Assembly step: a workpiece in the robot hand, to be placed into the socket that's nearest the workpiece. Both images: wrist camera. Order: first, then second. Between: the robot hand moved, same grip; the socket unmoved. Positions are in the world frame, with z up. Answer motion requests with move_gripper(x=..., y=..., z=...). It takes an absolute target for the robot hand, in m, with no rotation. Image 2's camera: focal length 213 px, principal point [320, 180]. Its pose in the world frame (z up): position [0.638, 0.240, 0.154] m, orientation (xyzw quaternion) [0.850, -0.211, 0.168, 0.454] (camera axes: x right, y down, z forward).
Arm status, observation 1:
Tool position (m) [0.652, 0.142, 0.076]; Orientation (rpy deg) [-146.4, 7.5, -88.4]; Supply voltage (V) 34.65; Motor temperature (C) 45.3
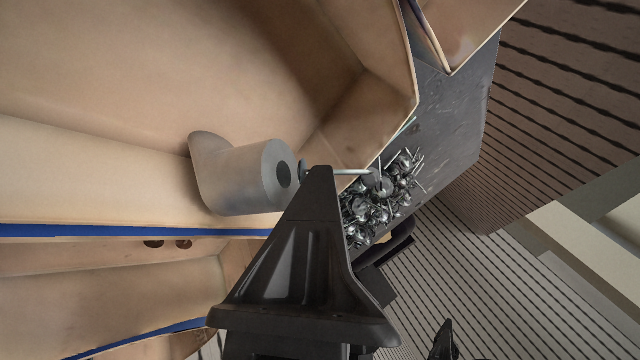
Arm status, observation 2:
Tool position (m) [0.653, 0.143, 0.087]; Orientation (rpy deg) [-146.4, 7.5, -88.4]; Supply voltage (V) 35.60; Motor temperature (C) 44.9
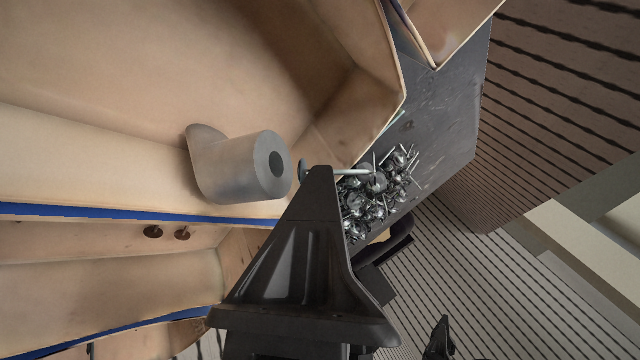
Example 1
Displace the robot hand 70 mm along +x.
move_gripper(x=0.723, y=0.143, z=0.087)

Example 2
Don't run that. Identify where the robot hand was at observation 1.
[0.652, 0.142, 0.076]
